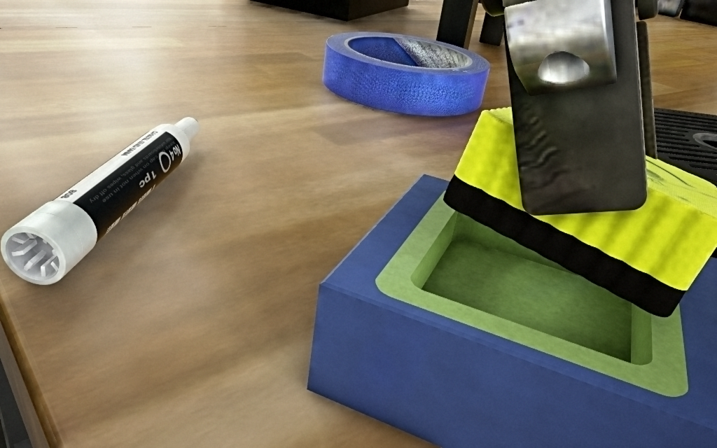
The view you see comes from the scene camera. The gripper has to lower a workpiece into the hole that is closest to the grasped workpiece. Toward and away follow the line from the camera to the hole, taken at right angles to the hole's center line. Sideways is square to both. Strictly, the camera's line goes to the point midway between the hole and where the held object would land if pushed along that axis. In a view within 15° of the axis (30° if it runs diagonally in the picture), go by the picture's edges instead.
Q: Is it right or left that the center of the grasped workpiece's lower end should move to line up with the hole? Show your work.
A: Leading end at (564, 231), hole at (538, 267)
Gap along the axis ≈ 9.2 mm
Pushed straight in, it lands at (553, 264)
Its miss has a component of 12.7 px right
Scale that way ≈ 4.29 px/mm
Offset = 12.7 / 4.29 = 3.0 mm
Answer: Left

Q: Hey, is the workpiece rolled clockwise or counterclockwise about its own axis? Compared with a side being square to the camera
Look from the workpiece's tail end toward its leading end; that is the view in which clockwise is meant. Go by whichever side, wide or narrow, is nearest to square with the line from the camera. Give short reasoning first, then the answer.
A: Across its leading end, its midline runs from (471, 184) to (670, 285)
Square to the camera, that would run from (470, 185) to (669, 284)
So it's rolled about 2° clockwise
Answer: Clockwise

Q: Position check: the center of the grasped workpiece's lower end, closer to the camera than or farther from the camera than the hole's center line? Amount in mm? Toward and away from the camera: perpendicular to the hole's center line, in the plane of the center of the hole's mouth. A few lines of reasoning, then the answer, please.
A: Leading end at (564, 231), hole at (538, 267)
Gap along the axis ≈ 9.2 mm
Pushed straight in, it lands at (553, 264)
Its miss has a component of 7.8 px farther from the camera
Scale that way ≈ 1.94 px/mm
Offset = 7.8 / 1.94 = 4.0 mm
Answer: 4.0 mm farther

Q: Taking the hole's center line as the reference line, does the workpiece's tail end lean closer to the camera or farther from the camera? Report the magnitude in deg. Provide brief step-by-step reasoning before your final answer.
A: If it were straight, the workpiece would be seen about 65° from end-on
It's seen about 75° from end-on
Its tail end leans 75 - 65 = 10° farther from the camera, so its leading end points closer to the camera
Answer: 10 degrees farther

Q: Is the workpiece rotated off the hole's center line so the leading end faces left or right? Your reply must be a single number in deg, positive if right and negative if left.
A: -9

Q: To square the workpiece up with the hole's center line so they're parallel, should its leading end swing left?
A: No

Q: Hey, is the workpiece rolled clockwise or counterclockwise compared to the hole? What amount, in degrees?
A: 7 degrees clockwise

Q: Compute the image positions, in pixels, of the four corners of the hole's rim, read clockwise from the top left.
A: (463, 198), (649, 253), (653, 371), (405, 284)

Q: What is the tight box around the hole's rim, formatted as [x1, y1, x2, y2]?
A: [405, 198, 653, 371]

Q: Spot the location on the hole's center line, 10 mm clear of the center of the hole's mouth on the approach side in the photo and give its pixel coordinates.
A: (550, 232)

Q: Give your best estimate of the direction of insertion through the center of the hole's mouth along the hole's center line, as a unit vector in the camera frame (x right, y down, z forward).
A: [-0.13, 0.87, 0.48]

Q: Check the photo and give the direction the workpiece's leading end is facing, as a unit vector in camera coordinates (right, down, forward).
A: [-0.34, 0.86, 0.39]

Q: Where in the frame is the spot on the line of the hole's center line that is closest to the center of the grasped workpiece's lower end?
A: (549, 234)
